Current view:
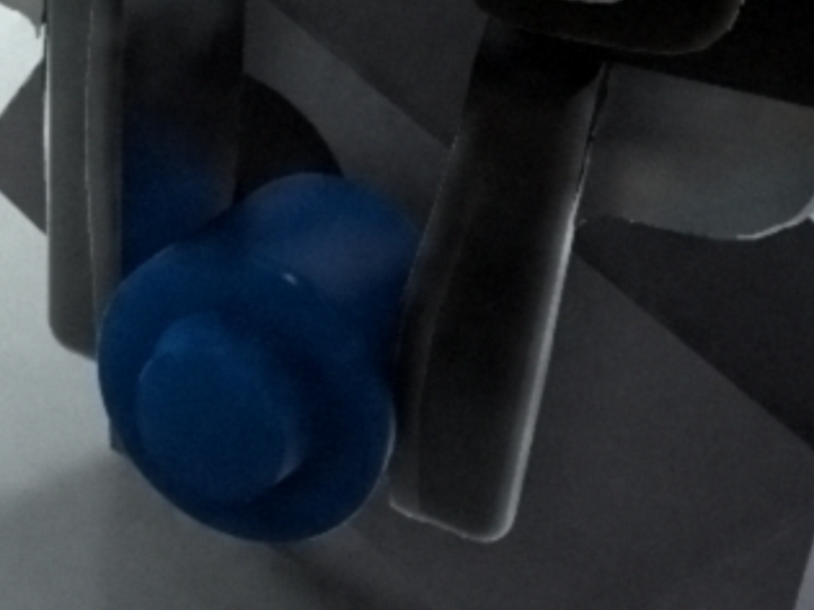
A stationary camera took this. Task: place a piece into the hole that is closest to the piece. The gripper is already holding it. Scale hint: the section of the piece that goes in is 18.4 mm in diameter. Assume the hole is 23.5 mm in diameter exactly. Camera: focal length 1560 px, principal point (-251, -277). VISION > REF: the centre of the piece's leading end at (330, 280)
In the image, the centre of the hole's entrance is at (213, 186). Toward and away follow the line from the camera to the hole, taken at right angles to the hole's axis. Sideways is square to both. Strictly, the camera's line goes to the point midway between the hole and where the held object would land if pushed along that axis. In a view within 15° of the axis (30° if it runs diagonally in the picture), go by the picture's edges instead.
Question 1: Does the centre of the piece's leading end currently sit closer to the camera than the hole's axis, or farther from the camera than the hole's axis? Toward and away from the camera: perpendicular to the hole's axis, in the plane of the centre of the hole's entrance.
Closer

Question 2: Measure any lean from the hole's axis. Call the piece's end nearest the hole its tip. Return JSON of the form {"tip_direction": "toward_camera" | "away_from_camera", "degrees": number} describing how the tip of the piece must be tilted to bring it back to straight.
{"tip_direction": "toward_camera", "degrees": 13.1}

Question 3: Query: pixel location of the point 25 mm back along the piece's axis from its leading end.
(226, 402)

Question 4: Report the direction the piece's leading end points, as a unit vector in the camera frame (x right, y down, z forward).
[0.57, -0.02, 0.82]

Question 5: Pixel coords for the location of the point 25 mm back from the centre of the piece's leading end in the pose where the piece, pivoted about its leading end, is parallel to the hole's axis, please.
(202, 476)

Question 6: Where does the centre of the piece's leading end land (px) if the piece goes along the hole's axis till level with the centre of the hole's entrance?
(362, 230)
